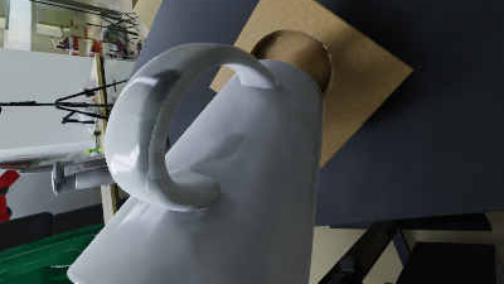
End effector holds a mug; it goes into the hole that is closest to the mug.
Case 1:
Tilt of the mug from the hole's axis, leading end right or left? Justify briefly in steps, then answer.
Leading end at (275, 100)
50 mm back along its center line: (252, 154)
If it were straight, that would be at (262, 123)
The difference has a component of 12.2 px left
At about 1.74 px/mm, that's 12.2 / 1.74 = 7.0 mm
Its back end leans asin(7.0 / 50) = 8° that way, so its leading end points right
So: right
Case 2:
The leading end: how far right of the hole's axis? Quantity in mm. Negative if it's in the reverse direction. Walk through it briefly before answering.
Leading end at (275, 100), hole at (287, 74)
Gap along the axis ≈ 29.7 mm
Pushed straight in, it lands at (280, 92)
Its miss has a component of 6.7 px left
Scale that way ≈ 1.15 px/mm
Offset = 6.7 / 1.15 = 5.8 mm
So: -5.8
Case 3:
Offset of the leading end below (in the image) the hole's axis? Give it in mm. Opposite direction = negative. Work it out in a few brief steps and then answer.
Leading end at (275, 100), hole at (287, 74)
Gap along the axis ≈ 29.7 mm
Pushed straight in, it lands at (280, 92)
Its miss has a component of 17.4 px down in the image
Scale that way ≈ 1.14 px/mm
Offset = 17.4 / 1.14 = 15.3 mm
So: 15.3
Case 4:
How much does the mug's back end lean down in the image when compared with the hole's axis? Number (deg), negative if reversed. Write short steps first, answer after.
Leading end at (275, 100)
50 mm back along its center line: (252, 154)
If it were straight, that would be at (262, 123)
The difference has a component of 35.9 px down in the image
At about 1.64 px/mm, that's 35.9 / 1.64 = 21.9 mm
Its back end leans asin(21.9 / 50) = 26° that way, so its leading end points up in the image
So: 26
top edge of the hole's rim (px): (289, 28)
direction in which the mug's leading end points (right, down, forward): [0.32, -0.64, 0.70]
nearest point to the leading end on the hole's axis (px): (284, 80)
